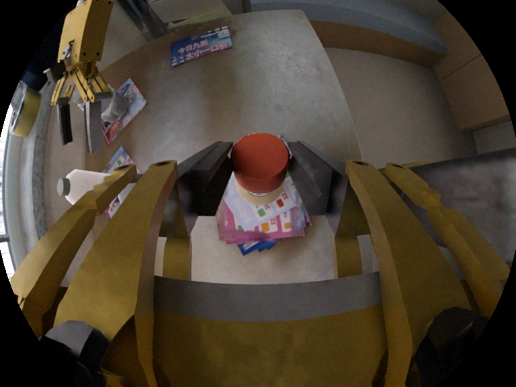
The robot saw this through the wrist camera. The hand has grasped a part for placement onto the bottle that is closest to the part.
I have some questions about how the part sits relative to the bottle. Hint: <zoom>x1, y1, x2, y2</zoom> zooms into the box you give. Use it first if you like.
<zoom>220, 120, 320, 220</zoom>
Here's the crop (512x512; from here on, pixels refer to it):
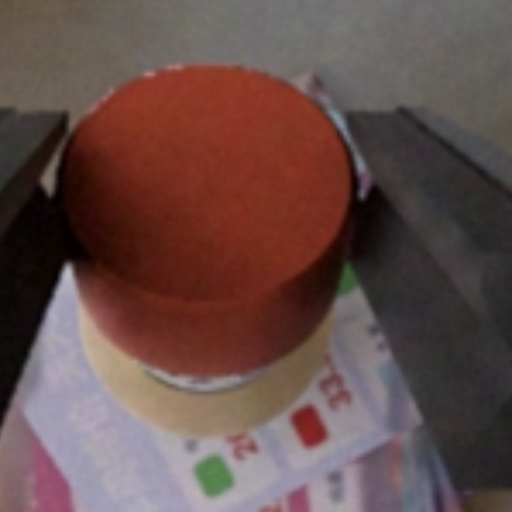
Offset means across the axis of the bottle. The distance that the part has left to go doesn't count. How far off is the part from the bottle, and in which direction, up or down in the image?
2.5 mm up
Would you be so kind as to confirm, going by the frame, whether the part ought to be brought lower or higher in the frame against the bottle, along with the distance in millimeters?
Lower, 2.5 mm
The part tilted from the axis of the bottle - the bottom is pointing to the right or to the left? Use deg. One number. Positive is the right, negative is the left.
+1
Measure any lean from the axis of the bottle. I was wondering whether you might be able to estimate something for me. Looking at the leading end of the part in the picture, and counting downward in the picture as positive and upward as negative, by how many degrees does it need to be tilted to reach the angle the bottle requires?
-22°
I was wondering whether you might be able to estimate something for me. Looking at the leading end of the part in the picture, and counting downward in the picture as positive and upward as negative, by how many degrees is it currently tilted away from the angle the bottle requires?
+22°
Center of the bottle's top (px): (206, 290)
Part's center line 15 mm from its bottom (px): (206, 194)
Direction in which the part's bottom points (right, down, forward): [0.02, 0.39, 0.92]
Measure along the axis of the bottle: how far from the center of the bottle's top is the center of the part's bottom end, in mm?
Unclear when looking along the axis: about 20 to 38 mm. A look from the side would settle it.
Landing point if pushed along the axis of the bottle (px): (207, 276)
